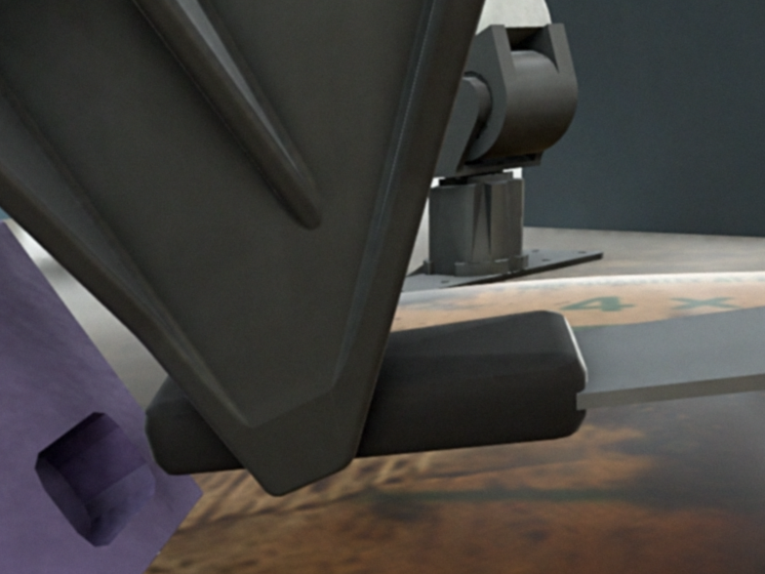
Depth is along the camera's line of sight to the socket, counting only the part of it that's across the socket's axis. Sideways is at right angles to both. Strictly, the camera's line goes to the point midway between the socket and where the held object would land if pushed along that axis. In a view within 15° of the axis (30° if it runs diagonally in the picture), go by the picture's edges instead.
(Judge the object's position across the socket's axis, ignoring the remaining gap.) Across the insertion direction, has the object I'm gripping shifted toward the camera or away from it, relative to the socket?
It has shifted away from the camera.
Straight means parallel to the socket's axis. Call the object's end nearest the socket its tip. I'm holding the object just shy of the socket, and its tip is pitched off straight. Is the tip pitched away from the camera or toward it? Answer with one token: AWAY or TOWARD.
TOWARD
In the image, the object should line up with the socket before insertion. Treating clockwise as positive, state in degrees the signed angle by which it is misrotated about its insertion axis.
-9.8°
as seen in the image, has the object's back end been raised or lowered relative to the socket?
it's been lowered.
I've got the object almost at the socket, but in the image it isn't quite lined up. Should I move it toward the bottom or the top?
bottom
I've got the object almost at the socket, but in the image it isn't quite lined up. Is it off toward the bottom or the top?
top
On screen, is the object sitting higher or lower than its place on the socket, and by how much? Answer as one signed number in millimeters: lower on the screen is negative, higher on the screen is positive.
+1.8 mm
